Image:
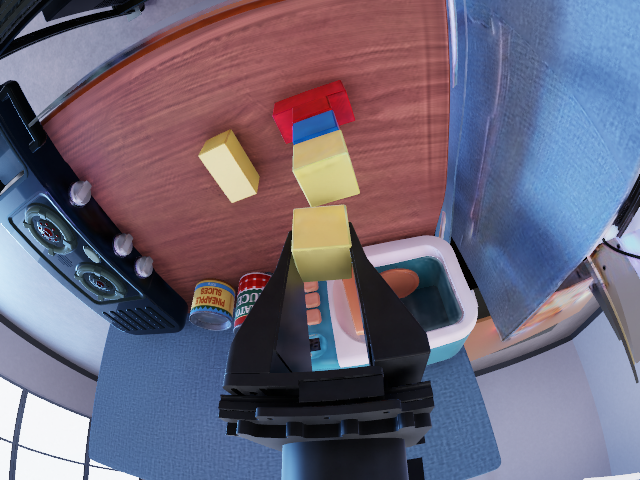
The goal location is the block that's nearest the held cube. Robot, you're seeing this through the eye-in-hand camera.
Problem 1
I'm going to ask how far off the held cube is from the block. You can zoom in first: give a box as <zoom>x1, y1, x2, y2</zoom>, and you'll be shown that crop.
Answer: <zoom>250, 120, 420, 290</zoom>
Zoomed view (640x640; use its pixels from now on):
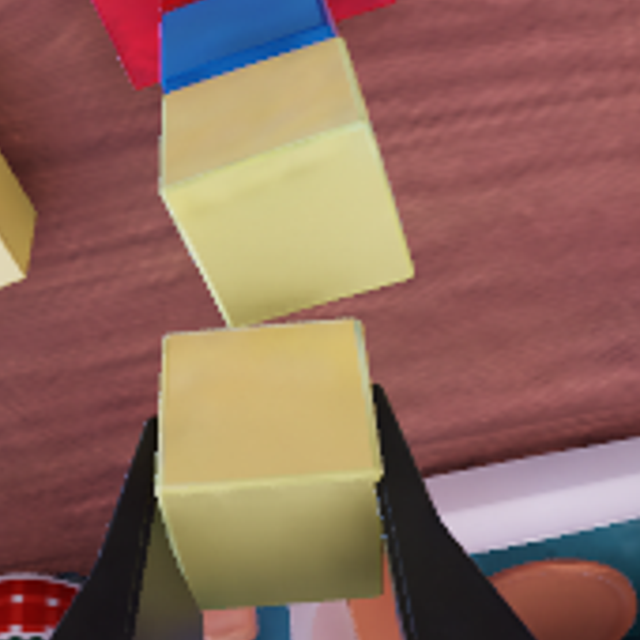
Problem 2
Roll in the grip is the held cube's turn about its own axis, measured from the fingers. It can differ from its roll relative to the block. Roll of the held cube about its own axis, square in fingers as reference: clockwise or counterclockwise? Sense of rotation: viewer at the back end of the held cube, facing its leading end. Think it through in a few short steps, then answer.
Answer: Across its leading end, its midline runs from [176, 401] to [364, 385]
Square in the fingers, that would run from [178, 408] to [363, 379]
So it's rolled about 6° clockwise
=> clockwise
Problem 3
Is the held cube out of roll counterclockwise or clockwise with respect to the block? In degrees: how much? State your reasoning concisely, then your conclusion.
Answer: Across its leading end, its midline runs from [176, 401] to [364, 385]
Matched to the block, that would run from [182, 416] to [361, 370]
So it's rolled about 14° clockwise
=> 14 degrees clockwise
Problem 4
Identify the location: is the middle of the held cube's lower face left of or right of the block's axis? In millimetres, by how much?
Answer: 6.4 mm left
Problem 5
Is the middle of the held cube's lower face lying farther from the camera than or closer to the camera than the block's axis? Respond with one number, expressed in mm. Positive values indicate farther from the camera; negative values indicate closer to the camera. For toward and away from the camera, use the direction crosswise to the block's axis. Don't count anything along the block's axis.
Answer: 23.0
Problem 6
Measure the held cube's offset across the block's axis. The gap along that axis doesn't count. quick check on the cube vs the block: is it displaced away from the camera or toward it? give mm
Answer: away from the camera, 23.0 mm
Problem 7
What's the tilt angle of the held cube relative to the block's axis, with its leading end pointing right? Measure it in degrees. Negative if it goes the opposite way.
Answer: 2
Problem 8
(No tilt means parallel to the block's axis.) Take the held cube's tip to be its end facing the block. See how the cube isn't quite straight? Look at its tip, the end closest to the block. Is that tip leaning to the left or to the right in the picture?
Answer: Right
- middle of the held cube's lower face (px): [270, 393]
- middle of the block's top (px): [294, 234]
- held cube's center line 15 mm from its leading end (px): [273, 469]
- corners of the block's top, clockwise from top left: [155, 189], [369, 120], [420, 278], [228, 336]
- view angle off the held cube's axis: 46 degrees
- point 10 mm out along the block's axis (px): [300, 276]
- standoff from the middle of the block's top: 8.5 mm
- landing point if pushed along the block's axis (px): [266, 356]
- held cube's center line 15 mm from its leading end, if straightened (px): [277, 466]
